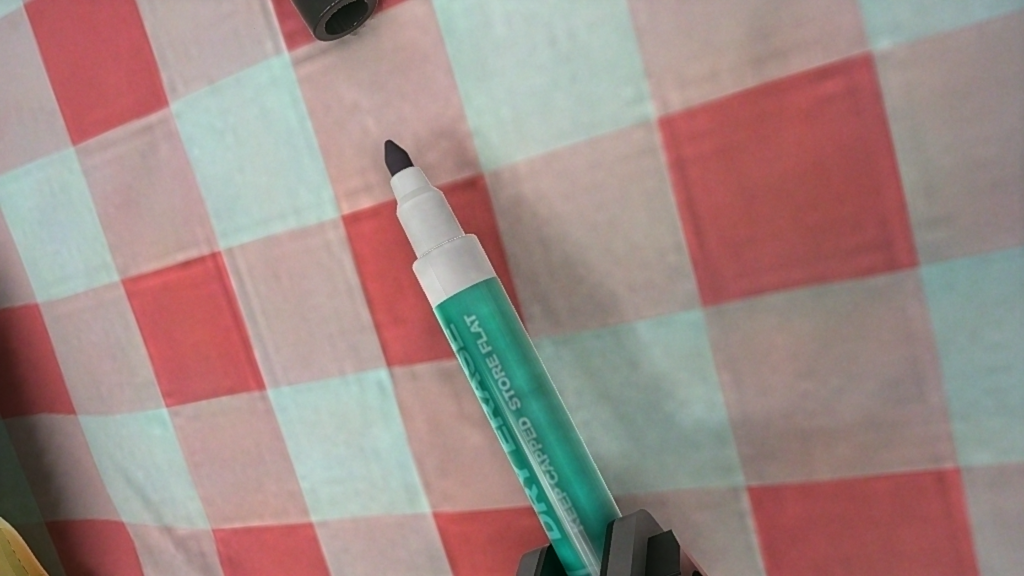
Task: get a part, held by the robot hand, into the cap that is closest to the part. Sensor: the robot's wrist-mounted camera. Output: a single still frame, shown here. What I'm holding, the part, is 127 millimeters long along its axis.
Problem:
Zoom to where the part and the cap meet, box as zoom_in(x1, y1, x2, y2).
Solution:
zoom_in(90, 0, 500, 410)
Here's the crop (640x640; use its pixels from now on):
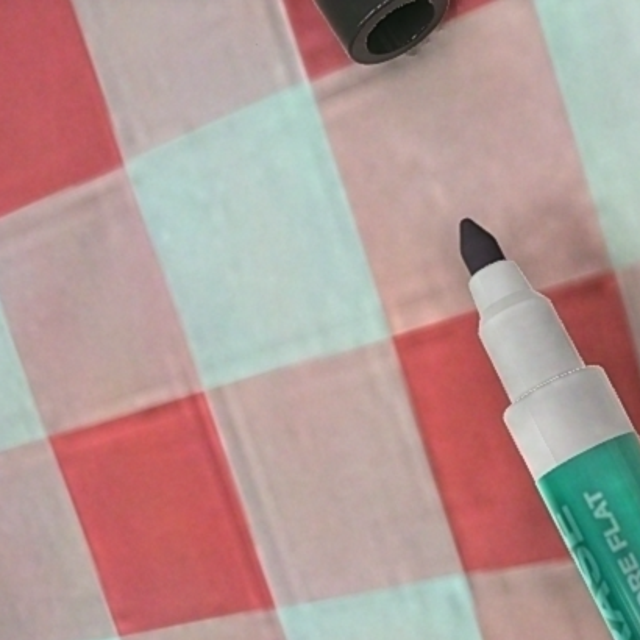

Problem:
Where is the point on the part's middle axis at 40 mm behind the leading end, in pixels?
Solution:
(599, 483)

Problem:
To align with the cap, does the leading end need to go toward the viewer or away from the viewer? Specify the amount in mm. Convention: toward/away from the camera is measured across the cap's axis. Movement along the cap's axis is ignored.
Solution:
away, 5 mm

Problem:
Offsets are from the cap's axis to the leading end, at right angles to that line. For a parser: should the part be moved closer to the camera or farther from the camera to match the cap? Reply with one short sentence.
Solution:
It should be moved farther from the camera.

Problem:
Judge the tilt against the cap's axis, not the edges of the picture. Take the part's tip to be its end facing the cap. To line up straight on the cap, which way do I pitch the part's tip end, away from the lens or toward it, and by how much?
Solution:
Toward the lens, 5°

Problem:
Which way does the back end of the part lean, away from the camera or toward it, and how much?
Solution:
Toward the camera, 5 degrees.

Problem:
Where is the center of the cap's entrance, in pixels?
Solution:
(400, 27)

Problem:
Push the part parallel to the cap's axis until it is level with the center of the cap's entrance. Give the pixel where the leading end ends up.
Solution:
(344, 44)

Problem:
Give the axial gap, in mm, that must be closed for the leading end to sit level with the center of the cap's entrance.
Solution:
29 mm

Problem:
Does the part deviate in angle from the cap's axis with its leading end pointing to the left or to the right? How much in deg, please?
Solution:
right, 7°

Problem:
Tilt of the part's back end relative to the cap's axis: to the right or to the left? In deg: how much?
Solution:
left, 7°

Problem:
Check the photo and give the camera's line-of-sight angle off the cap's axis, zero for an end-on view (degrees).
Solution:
66°

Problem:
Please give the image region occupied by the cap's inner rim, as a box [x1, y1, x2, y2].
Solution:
[366, 0, 433, 53]

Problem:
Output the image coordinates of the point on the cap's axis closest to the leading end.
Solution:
(516, 197)

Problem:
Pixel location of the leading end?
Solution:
(464, 219)
